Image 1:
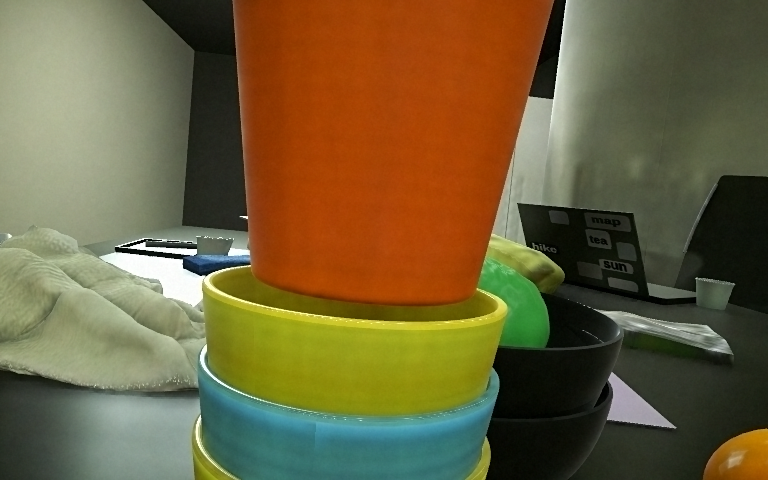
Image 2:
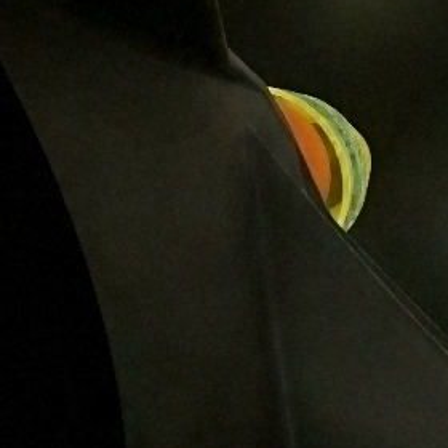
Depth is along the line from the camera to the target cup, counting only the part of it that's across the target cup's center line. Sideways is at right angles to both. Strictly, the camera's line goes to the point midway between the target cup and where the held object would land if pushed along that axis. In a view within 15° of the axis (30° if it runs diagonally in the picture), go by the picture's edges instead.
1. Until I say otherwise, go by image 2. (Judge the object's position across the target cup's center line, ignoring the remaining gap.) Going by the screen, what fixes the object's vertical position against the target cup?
Bring it lower
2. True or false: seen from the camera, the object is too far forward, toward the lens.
True
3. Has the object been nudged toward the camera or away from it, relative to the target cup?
Toward it
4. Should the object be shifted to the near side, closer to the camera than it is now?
No
